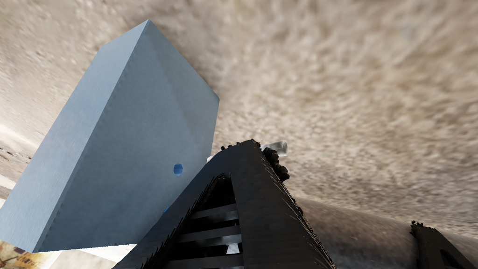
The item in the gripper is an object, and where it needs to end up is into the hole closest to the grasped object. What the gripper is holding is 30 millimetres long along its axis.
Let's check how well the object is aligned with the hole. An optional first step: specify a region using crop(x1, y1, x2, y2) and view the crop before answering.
crop(140, 110, 240, 210)
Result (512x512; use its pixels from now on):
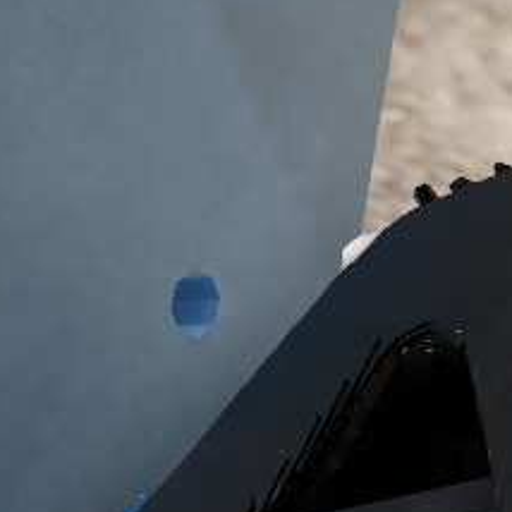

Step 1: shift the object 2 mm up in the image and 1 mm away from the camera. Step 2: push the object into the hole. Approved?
Not yet. That move goes the wrong way. Tilt the object's tail end 6° down in the image and 6° away from the camera, pivoting on its leading end. Move the object 2 mm down in the image and 1 mm away from the camera. Then slide it straight in.

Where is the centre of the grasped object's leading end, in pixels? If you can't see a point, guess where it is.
x=359, y=268

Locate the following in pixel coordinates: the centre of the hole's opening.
x=196, y=303

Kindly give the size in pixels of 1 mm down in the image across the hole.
12.4

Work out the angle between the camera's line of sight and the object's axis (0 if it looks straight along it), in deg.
49°

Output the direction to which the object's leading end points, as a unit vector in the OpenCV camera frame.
[-0.84, 0.23, 0.49]

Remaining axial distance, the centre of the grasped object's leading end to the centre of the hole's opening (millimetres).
17 mm

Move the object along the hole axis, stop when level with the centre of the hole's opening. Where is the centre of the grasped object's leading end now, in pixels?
x=190, y=277

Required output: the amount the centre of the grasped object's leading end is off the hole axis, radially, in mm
2 mm
